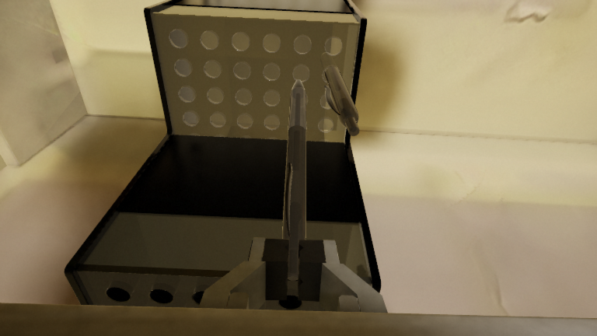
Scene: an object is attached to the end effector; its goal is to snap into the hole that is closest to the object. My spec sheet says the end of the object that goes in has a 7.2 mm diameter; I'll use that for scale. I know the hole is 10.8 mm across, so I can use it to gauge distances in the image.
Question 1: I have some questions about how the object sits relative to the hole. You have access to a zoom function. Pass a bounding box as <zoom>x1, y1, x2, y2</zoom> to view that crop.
<zoom>260, 30, 360, 130</zoom>
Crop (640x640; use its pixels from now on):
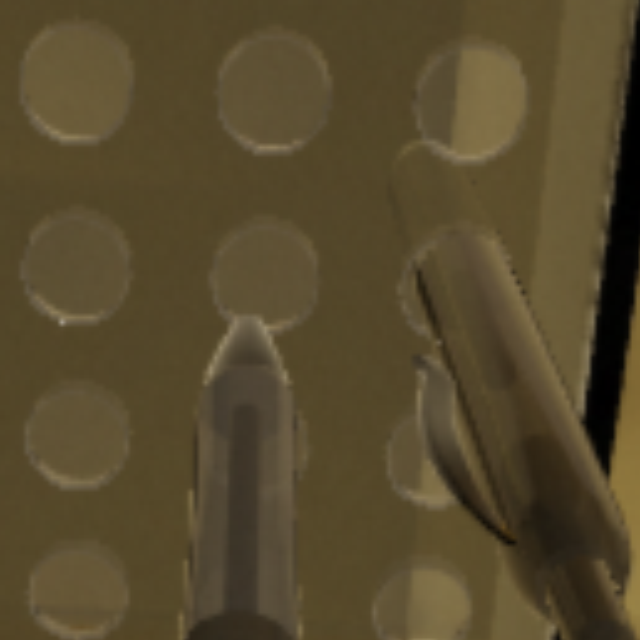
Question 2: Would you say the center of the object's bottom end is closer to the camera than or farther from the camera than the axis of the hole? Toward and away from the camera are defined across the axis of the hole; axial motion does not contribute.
farther
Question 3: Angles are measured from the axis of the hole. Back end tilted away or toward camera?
away
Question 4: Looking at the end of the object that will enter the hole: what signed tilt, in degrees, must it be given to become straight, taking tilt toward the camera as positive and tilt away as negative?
-12°
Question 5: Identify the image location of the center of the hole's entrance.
(265,281)
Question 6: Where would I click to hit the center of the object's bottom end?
(248,325)
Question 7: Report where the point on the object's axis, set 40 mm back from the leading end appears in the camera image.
(242,554)
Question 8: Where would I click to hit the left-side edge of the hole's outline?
(214,277)
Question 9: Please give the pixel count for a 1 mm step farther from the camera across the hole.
9.2
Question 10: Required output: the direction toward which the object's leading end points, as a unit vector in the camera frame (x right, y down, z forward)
[0.02, -0.72, 0.69]
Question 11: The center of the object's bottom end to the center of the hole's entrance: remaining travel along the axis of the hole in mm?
3 mm
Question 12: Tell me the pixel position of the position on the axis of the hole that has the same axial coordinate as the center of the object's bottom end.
(264,289)
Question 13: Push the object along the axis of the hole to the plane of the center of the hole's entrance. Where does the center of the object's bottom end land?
(249,317)
